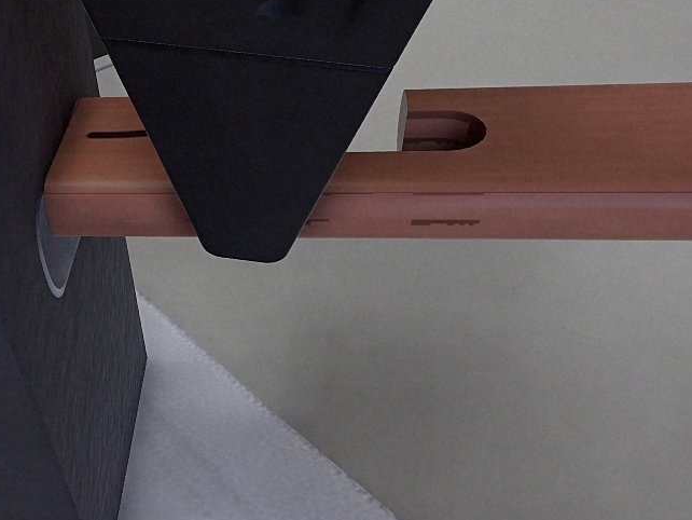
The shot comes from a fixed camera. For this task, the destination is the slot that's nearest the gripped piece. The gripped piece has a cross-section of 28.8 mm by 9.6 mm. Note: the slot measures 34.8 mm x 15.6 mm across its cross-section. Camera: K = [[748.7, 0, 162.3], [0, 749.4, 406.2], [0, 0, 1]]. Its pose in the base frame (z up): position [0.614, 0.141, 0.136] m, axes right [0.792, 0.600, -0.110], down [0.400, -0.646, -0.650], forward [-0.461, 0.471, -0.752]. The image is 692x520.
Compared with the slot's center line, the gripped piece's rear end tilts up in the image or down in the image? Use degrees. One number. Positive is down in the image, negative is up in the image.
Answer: 1
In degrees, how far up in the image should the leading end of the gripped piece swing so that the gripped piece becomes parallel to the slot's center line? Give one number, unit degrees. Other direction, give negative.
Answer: -1
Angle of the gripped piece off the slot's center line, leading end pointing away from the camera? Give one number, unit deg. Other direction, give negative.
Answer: 1
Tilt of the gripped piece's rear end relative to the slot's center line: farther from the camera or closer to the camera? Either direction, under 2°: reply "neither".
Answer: neither
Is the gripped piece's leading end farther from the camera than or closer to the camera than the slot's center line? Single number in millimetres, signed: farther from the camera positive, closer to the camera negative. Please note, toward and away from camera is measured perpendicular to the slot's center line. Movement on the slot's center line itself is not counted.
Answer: -2.4
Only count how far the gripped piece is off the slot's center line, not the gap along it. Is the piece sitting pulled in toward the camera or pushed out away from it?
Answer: Pulled in toward the camera, 2.4 mm.
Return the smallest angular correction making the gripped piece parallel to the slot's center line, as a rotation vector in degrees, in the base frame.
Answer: [0, 0, 2]
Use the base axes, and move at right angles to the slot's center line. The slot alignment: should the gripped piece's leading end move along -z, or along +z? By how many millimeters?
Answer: 5.1 mm -z
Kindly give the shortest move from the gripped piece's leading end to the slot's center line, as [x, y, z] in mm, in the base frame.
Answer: [0.2, -0.4, -5.1]
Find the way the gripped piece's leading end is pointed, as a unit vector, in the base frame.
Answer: [-0.88, -0.48, 0.01]
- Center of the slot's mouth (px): (70, 194)
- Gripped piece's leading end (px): (70, 164)
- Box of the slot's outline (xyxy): [39, 106, 94, 287]
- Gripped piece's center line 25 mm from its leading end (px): (231, 162)
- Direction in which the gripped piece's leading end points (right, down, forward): [-0.98, -0.05, 0.18]
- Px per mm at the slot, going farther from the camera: 1.7
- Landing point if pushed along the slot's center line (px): (64, 164)
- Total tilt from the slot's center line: 2°
